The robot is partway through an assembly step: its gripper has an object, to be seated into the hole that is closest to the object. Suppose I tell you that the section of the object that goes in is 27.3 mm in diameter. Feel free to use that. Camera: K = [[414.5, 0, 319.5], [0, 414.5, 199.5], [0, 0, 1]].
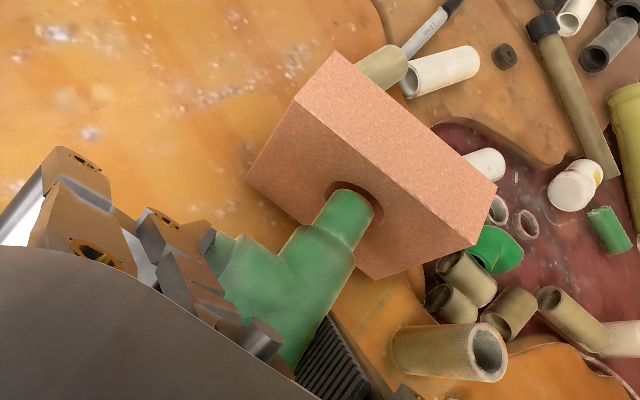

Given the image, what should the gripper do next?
Move the object 5.2 mm farther from the camera. Then slide it straight in.
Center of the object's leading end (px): x=353, y=205
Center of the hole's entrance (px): x=353, y=205
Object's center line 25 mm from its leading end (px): x=324, y=250
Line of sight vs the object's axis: 57°
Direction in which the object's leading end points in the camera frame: [0.49, -0.70, 0.51]
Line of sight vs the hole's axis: 57°
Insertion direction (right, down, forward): [0.48, -0.71, 0.51]
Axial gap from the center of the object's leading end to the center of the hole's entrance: 3.1 mm
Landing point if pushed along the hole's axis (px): x=356, y=199
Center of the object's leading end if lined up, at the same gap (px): x=350, y=210
